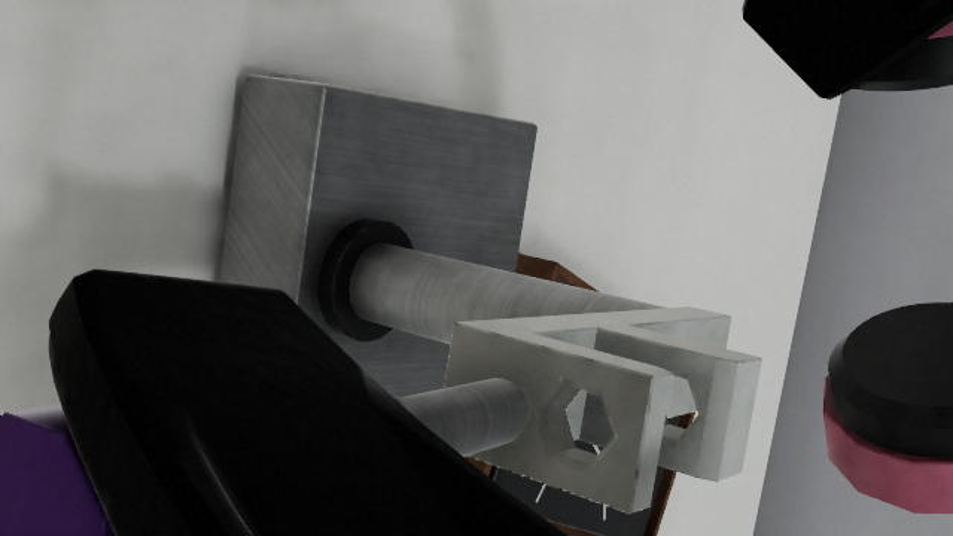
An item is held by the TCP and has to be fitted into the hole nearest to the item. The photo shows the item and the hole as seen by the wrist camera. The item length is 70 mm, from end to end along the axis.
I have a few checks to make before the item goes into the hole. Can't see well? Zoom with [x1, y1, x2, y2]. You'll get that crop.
[400, 256, 680, 536]
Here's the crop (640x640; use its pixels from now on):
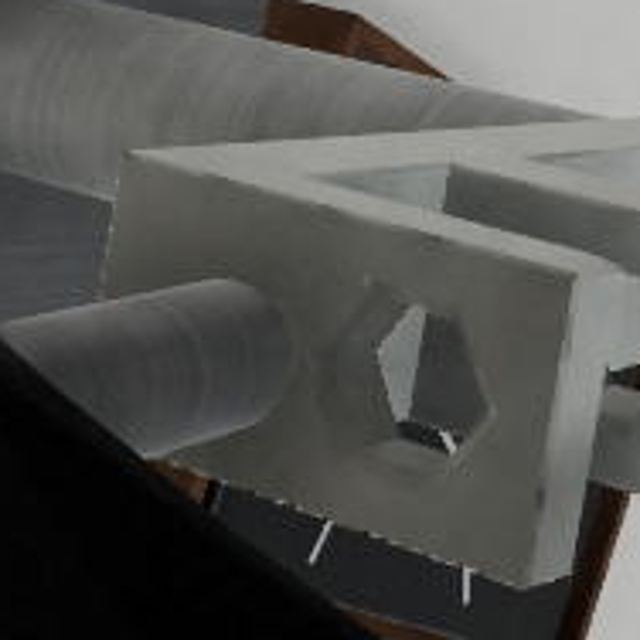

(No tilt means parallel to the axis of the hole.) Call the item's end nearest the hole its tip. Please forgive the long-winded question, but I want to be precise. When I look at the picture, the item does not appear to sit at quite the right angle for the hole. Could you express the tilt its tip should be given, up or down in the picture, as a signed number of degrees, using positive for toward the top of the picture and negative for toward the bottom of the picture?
-2.3°

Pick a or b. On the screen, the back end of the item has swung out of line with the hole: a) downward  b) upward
a

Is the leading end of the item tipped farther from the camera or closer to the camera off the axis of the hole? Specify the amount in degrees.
5.0 degrees farther

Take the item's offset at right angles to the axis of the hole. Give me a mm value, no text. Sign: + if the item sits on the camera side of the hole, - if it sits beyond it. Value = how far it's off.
-2.0

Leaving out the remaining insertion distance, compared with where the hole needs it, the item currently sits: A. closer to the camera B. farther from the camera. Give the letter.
B

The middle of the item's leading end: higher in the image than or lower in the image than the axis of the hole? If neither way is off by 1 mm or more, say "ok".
Higher

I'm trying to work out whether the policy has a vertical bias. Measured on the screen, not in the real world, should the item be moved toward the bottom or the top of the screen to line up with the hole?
Bottom

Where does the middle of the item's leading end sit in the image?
(252, 347)

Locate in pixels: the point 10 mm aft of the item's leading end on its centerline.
(155, 372)

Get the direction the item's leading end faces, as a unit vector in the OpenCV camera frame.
[0.51, -0.02, 0.86]

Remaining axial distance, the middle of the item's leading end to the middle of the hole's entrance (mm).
10.4 mm

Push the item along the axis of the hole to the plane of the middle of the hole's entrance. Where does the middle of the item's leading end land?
(355, 328)
